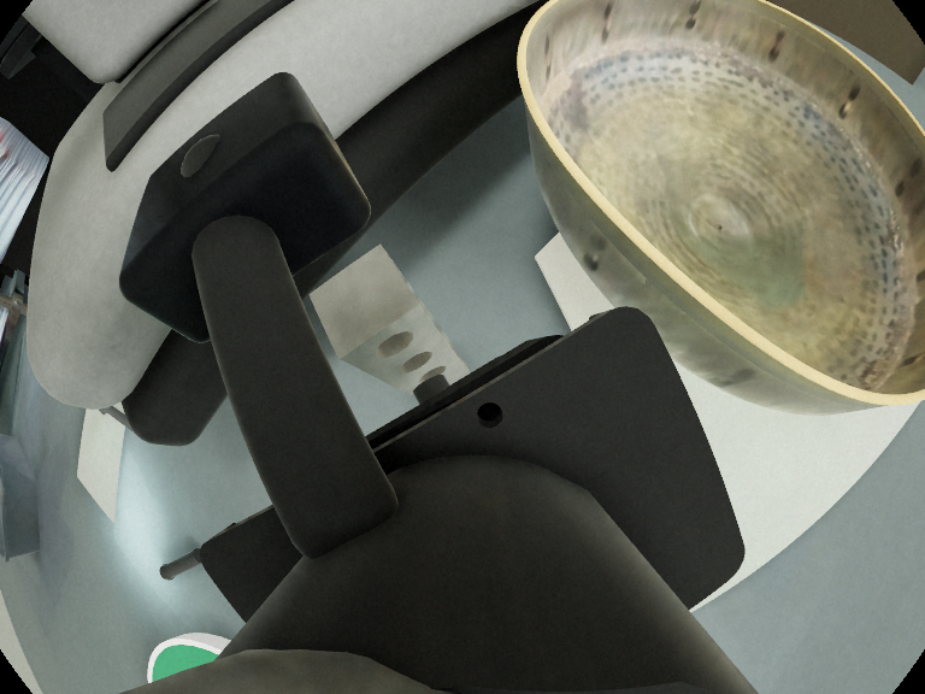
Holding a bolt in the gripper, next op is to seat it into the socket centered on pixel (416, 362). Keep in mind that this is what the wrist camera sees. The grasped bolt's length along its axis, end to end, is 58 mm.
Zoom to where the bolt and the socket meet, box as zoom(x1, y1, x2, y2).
zoom(340, 300, 470, 430)
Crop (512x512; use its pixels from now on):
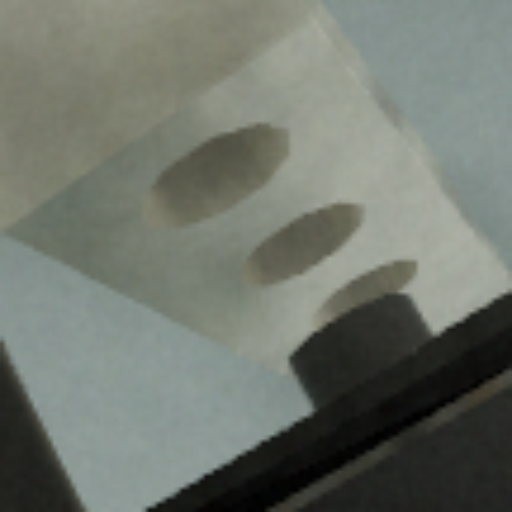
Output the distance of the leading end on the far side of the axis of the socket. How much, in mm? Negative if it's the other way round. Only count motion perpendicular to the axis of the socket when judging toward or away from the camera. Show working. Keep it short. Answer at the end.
Leading end at (348, 331), socket at (302, 245)
Gap along the axis ≈ 15.6 mm
Pushed straight in, it lands at (281, 219)
Its miss has a component of 33.8 px closer to the camera
Scale that way ≈ 3.04 px/mm
Offset = 33.8 / 3.04 = 11.1 mm
So: -11.1
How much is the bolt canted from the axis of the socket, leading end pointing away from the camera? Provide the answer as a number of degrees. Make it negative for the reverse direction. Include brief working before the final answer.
If it were straight, the bolt would be seen about 73° from end-on
It's seen about 76° from end-on
Its back end leans 76 - 73 = 3° farther from the camera, so its leading end points closer to the camera
So: -3
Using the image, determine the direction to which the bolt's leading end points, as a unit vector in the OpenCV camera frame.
[-0.51, -0.82, 0.28]
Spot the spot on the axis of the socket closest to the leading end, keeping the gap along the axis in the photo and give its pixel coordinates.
(365, 352)
